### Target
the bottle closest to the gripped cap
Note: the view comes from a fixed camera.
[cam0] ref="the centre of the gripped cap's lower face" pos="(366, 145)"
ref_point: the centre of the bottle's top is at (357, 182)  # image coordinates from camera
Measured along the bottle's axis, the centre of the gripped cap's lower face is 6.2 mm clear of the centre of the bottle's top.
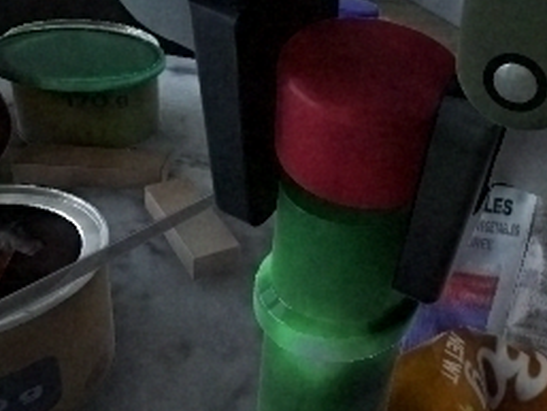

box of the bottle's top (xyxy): [279, 146, 429, 226]
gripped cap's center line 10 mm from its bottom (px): (376, 89)
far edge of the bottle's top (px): (363, 147)
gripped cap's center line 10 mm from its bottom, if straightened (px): (376, 80)
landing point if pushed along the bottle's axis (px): (360, 181)
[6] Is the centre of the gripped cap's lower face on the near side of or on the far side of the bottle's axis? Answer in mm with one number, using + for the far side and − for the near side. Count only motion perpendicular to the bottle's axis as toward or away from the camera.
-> 0
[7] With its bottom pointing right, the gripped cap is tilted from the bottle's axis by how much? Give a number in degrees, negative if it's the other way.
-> -1
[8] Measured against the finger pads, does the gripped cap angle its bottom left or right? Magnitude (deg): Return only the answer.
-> 1 degree left
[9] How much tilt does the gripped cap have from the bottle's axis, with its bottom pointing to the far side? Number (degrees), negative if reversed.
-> 14
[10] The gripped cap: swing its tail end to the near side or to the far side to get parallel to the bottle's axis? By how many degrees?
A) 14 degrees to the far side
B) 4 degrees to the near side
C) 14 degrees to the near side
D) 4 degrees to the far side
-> A
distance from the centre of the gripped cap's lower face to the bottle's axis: 0 mm
